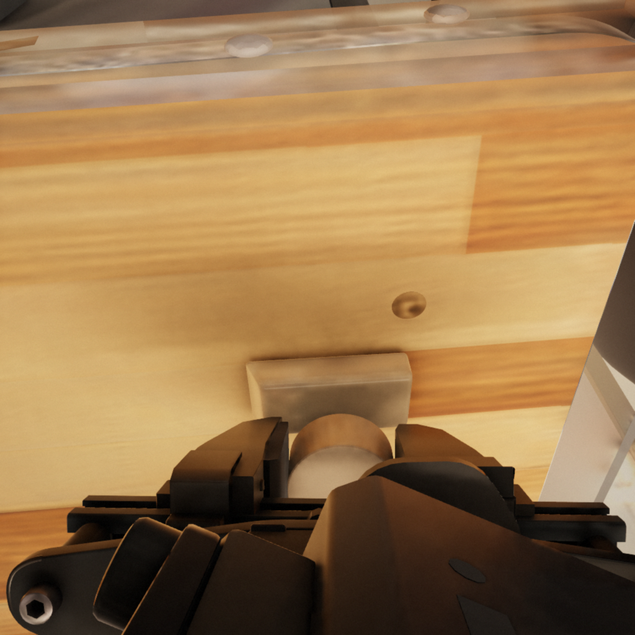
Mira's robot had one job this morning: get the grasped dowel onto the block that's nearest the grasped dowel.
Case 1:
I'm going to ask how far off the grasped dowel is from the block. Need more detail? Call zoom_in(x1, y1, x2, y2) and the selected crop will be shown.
zoom_in(220, 300, 510, 590)
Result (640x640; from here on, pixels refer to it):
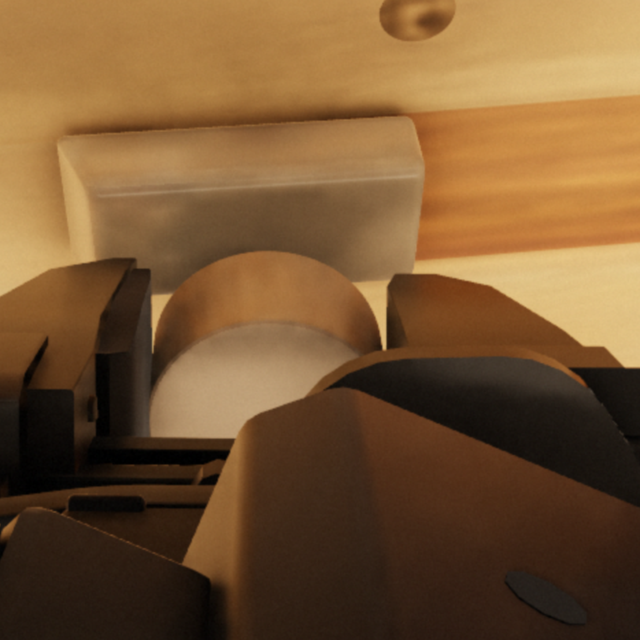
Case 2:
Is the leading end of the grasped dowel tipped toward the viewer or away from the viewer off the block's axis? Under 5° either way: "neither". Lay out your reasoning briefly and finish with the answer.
If it were straight, the grasped dowel would be seen about 53° from end-on
It's seen about 35° from end-on
Its tail end leans 53 - 35 = 18° toward the viewer, so its leading end points away from the viewer
Answer: away
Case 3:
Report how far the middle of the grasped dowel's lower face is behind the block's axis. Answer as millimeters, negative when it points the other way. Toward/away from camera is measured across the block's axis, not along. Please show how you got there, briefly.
Leading end at (267, 346), block at (257, 240)
Gap along the axis ≈ 10.2 mm
Pushed straight on, it lands at (259, 279)
Its miss has a component of 38.6 px away from the viewer
Scale that way ≈ 5.31 px/mm
Offset = 38.6 / 5.31 = 7.3 mm
Answer: 7.3
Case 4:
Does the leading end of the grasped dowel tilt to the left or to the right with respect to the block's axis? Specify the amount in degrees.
right, 3°
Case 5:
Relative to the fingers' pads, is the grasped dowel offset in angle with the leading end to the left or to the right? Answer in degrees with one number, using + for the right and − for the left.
-1
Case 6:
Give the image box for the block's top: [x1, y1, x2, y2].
[84, 170, 428, 306]
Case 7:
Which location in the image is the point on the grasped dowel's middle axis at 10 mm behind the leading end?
(268, 399)
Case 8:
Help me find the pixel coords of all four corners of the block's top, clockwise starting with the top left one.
(84, 192), (428, 170), (415, 285), (98, 306)
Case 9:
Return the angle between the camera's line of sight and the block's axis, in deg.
49°
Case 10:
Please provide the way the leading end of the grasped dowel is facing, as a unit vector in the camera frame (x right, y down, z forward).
[0.02, -0.38, 0.92]
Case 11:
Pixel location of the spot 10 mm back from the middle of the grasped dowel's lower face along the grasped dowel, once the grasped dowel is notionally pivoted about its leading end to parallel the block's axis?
(275, 418)
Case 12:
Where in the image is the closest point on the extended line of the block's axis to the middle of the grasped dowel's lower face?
(265, 307)
